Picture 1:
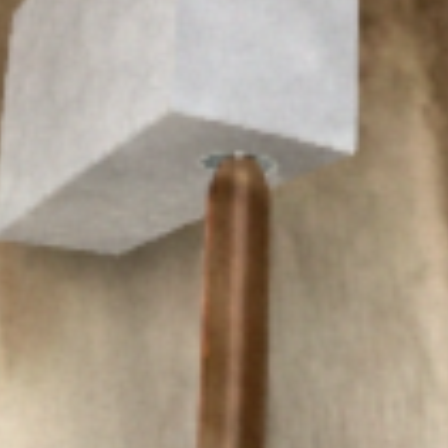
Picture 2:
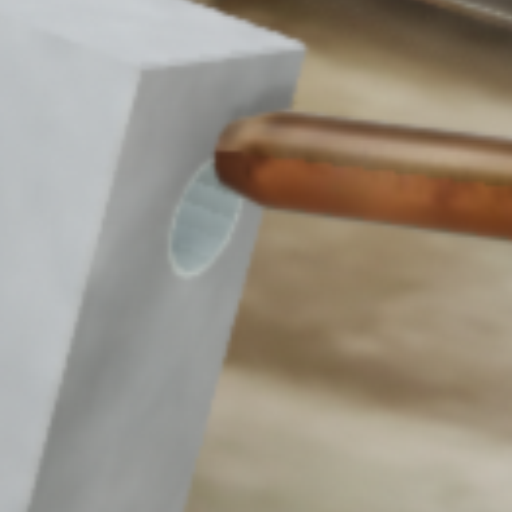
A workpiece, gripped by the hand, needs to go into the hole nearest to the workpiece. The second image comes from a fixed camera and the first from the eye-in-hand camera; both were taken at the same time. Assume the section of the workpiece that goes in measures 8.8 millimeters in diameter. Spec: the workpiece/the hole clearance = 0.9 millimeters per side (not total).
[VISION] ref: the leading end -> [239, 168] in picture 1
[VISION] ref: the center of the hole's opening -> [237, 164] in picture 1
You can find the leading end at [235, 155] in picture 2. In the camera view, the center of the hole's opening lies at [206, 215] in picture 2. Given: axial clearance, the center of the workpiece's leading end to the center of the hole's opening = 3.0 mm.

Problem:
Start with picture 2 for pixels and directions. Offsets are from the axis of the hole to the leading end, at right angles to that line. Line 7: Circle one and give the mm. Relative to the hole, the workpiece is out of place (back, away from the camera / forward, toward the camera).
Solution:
Forward, toward the camera, 5.2 mm
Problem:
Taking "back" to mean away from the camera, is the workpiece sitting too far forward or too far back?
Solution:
too far forward
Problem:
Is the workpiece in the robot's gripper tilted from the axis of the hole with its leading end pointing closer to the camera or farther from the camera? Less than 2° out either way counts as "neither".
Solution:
farther
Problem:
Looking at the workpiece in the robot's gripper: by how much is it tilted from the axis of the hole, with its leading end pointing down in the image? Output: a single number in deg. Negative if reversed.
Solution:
11
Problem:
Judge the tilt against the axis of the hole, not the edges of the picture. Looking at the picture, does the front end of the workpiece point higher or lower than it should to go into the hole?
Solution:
lower
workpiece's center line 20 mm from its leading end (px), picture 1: [235, 298]
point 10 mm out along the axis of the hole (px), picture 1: [234, 229]
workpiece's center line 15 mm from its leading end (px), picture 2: [379, 173]
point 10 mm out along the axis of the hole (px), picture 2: [303, 252]
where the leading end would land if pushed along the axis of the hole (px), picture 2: [206, 143]
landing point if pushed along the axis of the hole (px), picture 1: [240, 147]
